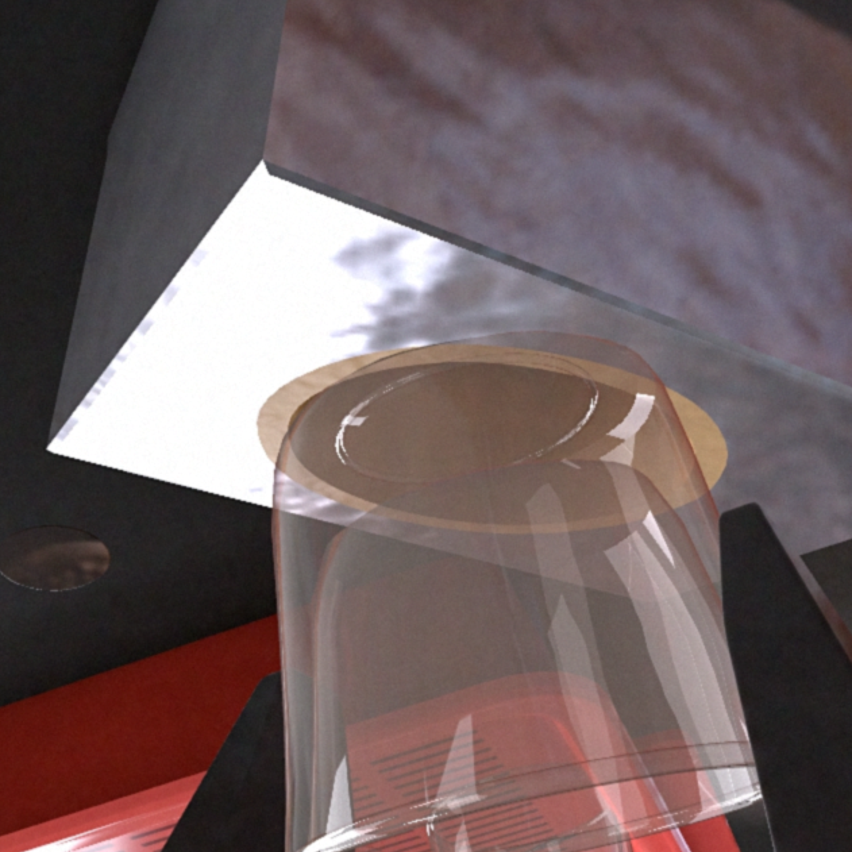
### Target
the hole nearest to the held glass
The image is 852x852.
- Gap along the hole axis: 5.9 mm
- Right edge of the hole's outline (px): (694, 470)

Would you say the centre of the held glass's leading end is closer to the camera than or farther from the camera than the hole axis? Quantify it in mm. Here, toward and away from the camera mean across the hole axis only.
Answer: Closer, 25.0 mm

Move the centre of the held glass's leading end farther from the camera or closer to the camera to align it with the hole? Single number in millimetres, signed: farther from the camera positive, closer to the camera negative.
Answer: 25.0
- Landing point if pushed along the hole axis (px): (474, 372)
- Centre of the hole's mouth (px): (489, 456)
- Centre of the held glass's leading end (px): (471, 418)
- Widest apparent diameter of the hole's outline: 407 px
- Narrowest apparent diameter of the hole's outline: 160 px
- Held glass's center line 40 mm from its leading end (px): (538, 759)

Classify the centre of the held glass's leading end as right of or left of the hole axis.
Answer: Left

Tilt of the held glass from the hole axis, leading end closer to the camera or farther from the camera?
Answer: Farther

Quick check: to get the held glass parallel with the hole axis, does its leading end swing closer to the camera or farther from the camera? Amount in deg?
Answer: Closer, 2.1°
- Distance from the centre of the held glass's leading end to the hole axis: 25.1 mm
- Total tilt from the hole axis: 14.0°
